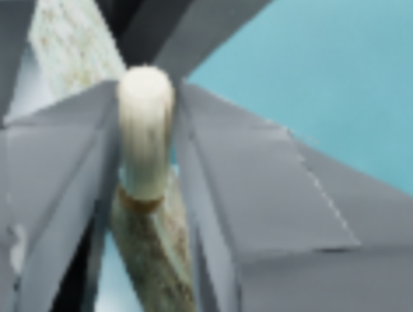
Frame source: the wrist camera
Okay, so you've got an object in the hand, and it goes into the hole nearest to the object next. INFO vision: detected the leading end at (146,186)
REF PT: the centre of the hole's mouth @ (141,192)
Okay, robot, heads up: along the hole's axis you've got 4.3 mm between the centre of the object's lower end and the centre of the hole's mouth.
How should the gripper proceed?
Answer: Tilt the object's back end 14° to the right and 7° further from the camera, pivoting on its leading end. Shift the object 2.0 mm further from the camera. Then slide it straight in.
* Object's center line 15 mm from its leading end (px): (145,124)
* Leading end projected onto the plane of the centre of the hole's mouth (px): (138,202)
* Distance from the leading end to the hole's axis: 2.0 mm
